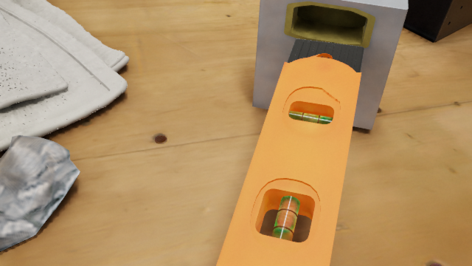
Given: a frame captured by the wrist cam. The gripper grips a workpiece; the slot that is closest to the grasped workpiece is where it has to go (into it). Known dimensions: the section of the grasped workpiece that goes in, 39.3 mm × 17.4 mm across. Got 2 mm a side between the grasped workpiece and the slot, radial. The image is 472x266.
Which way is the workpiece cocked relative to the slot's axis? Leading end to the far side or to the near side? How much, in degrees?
Near side, 9°
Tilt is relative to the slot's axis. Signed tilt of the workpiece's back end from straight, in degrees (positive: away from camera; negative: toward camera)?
+9°
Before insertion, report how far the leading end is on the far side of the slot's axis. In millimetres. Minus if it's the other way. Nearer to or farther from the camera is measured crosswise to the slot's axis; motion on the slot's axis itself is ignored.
7
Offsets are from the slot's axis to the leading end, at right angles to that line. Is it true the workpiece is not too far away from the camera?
No
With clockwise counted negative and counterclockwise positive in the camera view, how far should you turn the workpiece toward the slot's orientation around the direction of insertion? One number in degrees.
-3°
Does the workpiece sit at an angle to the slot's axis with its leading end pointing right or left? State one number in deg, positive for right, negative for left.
0
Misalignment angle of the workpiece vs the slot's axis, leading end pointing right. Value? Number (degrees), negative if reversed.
0
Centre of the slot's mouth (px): (328, 24)
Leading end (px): (329, 47)
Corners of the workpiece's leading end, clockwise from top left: (295, 37), (364, 45), (362, 57), (295, 48)
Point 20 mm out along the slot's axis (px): (323, 40)
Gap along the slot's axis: 13 mm
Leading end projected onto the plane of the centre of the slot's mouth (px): (331, 37)
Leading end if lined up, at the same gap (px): (325, 35)
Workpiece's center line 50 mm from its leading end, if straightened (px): (317, 95)
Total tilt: 9°
